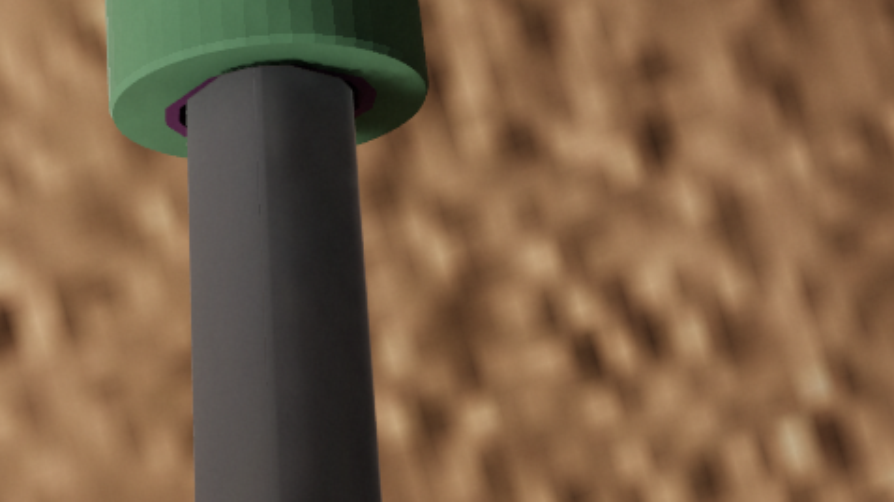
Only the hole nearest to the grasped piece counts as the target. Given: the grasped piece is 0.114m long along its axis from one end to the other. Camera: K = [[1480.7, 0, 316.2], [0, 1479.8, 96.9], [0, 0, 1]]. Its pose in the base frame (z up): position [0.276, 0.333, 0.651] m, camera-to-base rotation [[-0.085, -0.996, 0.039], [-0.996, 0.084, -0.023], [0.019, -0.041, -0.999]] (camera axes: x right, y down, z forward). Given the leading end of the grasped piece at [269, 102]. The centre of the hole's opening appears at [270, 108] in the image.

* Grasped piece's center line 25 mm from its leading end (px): [284, 438]
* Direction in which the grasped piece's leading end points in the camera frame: [-0.06, -0.91, 0.42]

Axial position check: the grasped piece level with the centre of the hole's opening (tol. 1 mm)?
Yes
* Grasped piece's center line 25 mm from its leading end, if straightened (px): [296, 441]
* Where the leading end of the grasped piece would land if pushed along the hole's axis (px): [268, 92]

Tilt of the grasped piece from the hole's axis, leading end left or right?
Right

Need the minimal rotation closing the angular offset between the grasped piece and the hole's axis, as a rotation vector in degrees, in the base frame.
[1, -3, 2]

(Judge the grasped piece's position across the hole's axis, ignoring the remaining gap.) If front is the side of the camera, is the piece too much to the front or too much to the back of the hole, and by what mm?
Too much to the front, 3 mm.

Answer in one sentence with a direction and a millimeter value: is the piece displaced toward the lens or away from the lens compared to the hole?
It is displaced 3 mm toward the lens.

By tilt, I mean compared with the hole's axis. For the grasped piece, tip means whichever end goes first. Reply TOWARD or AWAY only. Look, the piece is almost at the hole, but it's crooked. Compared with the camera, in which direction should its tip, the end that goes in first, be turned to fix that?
TOWARD

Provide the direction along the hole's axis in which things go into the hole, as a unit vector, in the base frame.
[0.94, 0.00, -0.34]
